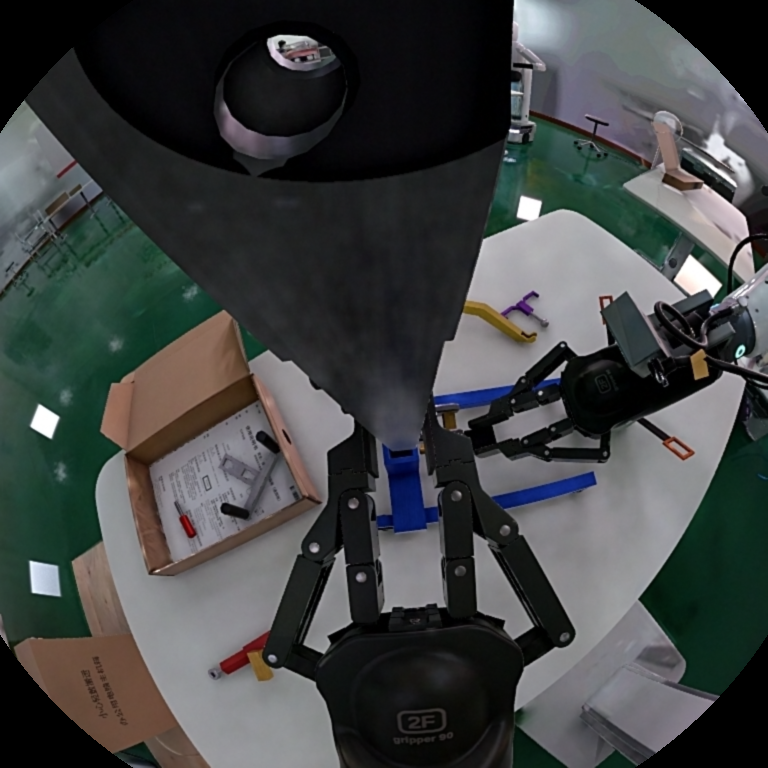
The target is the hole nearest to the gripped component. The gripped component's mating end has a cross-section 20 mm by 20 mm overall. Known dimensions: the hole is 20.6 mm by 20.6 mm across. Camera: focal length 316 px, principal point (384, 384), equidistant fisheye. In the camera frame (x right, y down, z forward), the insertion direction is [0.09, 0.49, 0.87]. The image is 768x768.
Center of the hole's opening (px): (399, 446)
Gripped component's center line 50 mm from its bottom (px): (400, 430)
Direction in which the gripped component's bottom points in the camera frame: [0.08, 0.26, 0.96]
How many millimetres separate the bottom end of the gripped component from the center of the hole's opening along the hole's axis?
Hard to tell from this far: about 9 to 40 mm. A closer look would settle it.
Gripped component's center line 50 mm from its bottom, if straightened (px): (399, 412)
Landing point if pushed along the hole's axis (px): (404, 450)
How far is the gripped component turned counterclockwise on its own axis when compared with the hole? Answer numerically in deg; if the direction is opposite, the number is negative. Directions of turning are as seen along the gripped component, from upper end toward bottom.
-1.5
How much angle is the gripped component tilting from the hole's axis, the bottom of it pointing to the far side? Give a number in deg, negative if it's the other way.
14.2
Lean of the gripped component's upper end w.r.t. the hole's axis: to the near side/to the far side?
Near side
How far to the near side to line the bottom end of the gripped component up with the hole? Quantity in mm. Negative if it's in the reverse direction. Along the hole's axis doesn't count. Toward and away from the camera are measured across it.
-5
